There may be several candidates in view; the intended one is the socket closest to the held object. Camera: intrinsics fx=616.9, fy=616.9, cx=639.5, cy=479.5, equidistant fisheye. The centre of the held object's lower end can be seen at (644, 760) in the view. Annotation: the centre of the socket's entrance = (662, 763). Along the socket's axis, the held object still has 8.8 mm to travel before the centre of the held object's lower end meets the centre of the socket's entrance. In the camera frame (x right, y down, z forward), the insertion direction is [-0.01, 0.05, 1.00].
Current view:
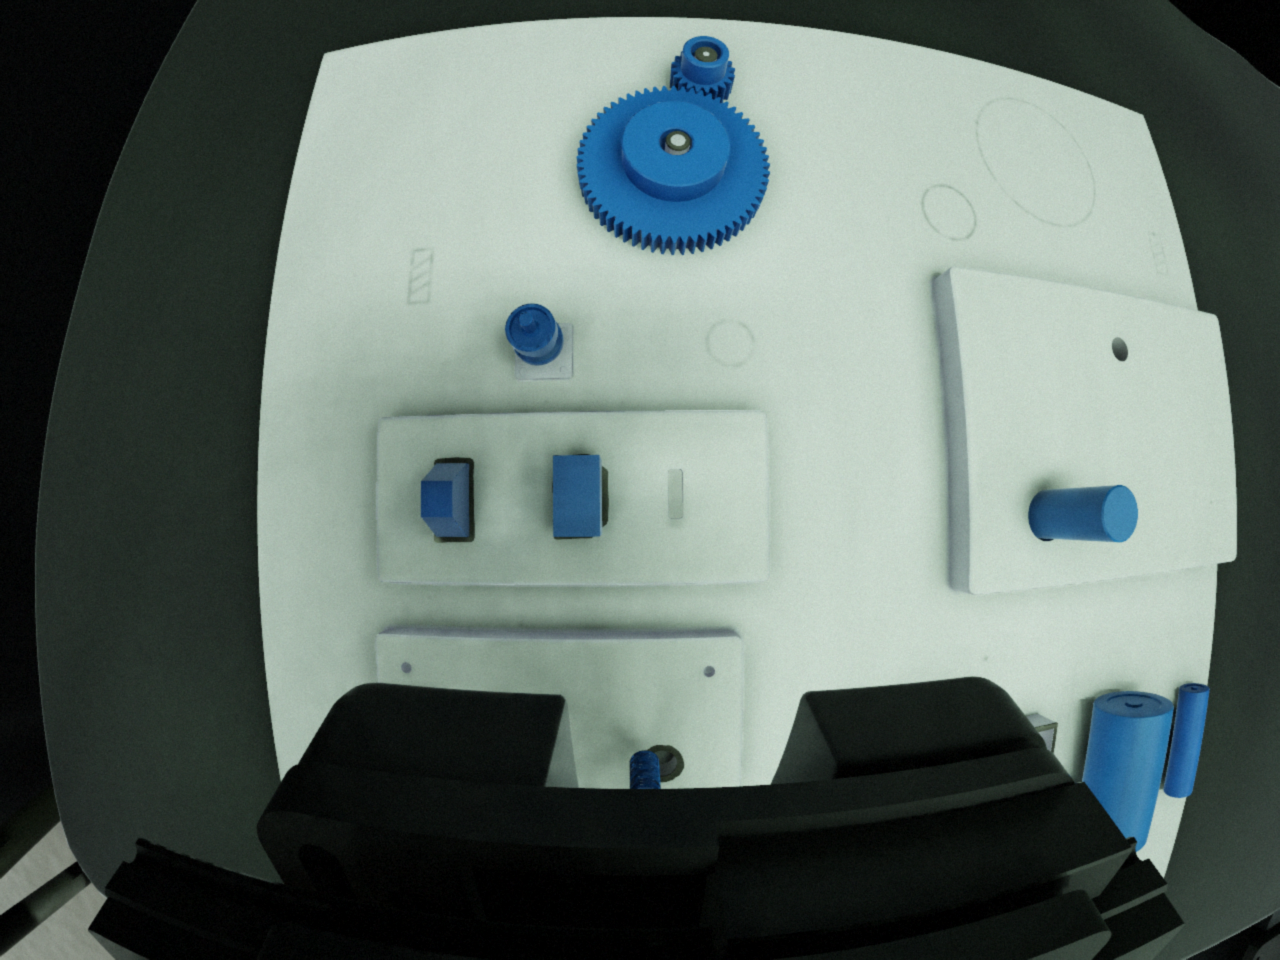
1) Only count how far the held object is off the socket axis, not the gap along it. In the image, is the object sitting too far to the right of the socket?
No

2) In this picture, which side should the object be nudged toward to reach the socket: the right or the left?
It should be nudged toward the right.

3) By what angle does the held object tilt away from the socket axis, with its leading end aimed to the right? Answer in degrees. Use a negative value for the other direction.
2

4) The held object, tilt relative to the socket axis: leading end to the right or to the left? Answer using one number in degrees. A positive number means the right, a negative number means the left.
2

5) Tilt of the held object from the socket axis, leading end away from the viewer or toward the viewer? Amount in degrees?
Toward, 13°

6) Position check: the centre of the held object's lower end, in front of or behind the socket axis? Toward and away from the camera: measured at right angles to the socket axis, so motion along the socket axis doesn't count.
In front

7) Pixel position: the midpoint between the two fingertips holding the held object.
(643, 810)

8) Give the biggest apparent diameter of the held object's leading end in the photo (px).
30 px

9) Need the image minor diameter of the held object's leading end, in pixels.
23 px

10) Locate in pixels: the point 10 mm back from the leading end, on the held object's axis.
(644, 781)

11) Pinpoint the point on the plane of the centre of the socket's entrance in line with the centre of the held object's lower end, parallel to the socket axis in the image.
(643, 749)

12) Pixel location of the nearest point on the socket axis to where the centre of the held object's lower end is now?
(663, 775)

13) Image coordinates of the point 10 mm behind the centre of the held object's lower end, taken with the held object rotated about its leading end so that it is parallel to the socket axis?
(645, 774)
